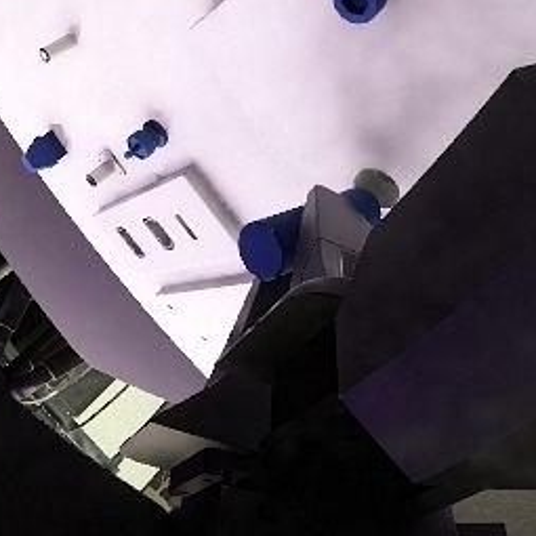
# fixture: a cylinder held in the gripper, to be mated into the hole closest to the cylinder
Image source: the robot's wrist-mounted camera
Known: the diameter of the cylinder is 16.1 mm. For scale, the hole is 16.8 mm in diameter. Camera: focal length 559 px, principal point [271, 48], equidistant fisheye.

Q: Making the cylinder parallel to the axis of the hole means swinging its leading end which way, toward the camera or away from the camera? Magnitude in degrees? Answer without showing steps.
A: 18 deg toward

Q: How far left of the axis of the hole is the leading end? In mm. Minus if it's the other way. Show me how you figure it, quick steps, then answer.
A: Leading end at [360, 210], hole at [376, 189]
Gap along the axis ≈ 12.4 mm
Pushed straight in, it lands at [375, 188]
Its miss has a component of 0.8 px left
Scale that way ≈ 2.91 px/mm
Offset = 0.8 / 2.91 = 0.3 mm
=> 0.3

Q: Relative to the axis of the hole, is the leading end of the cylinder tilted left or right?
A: Right
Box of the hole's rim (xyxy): [353, 168, 399, 208]
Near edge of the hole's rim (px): [386, 173]
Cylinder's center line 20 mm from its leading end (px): [325, 225]
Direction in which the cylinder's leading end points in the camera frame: [0.65, 0.01, 0.76]
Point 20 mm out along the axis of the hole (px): [351, 226]
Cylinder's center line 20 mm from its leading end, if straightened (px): [332, 251]
